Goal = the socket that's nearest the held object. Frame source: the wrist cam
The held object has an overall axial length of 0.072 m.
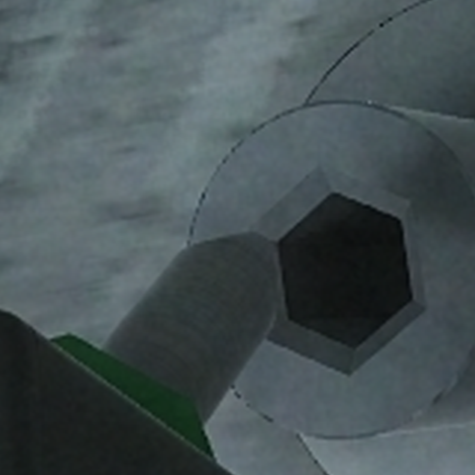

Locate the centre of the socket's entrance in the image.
(334, 270)
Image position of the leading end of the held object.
(252, 253)
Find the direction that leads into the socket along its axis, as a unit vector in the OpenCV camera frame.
[0.44, 0.01, 0.90]
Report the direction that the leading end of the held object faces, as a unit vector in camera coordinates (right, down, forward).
[0.27, -0.37, 0.89]
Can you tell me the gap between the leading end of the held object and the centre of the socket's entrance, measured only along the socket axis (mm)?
12.4 mm
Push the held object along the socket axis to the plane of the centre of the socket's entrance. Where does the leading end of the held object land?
(338, 256)
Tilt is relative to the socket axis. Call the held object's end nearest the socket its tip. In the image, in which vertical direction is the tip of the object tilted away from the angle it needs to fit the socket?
Up
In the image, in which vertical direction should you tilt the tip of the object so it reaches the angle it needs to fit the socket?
Down
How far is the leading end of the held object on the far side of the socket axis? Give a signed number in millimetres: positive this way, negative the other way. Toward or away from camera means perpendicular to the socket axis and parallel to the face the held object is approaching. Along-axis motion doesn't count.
-0.2
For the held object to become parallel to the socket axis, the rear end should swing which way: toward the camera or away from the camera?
Away
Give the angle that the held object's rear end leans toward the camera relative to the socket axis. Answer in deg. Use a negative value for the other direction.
10.1
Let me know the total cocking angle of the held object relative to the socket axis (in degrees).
24.0°
